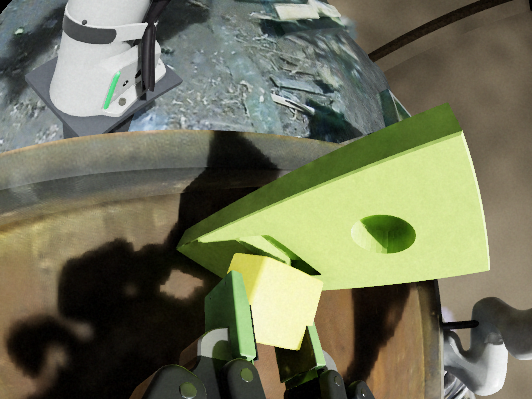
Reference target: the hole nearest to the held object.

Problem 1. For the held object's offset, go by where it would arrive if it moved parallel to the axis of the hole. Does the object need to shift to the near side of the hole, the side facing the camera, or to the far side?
far
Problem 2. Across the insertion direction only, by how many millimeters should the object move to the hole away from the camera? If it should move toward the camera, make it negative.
+2.1 mm
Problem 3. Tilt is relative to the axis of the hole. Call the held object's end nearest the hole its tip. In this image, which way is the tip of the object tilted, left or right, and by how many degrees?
Left, 3 degrees
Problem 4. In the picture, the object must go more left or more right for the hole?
More left
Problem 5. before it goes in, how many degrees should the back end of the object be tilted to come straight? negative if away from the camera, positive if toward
+12°
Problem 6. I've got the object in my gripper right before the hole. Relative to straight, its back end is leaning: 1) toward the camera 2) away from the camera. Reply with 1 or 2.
2
